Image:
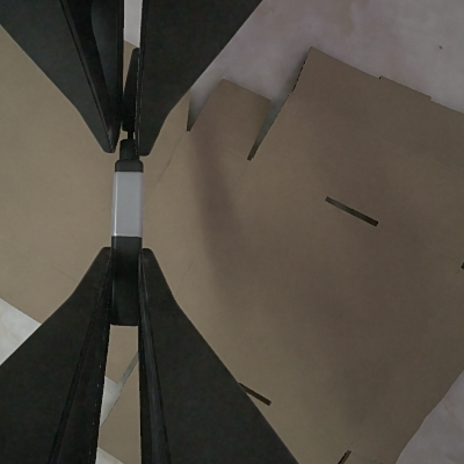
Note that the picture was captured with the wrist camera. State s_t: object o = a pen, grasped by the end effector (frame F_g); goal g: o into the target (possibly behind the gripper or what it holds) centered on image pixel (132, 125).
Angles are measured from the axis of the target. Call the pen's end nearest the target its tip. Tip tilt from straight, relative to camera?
4° toward the camera.

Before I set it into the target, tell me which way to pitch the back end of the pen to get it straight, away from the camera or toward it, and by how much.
Toward the camera by 4°

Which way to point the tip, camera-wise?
Away from the camera.

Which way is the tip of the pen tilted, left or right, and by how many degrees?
Left, 8 degrees

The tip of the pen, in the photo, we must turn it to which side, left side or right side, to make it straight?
right
